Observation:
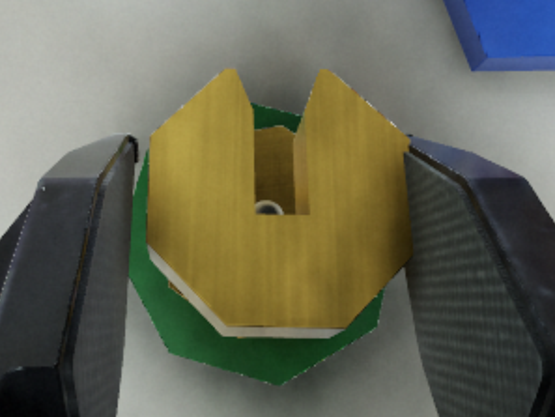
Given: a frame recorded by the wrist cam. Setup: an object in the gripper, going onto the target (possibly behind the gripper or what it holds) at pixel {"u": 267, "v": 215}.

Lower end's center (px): (271,212)
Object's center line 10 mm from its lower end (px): (279,194)
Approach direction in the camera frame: [0.05, 0.27, 0.96]
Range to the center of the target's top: 11.4 cm
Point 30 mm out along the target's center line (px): (284,182)
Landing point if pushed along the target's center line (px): (270,215)

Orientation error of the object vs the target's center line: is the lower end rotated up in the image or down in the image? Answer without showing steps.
Down

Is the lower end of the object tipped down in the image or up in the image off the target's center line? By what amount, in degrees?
7 deg down

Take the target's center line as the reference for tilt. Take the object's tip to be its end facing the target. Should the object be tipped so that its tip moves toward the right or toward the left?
Its tip should move toward the right.

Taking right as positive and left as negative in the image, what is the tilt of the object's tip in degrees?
-2°
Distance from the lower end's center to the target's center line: 0.4 mm
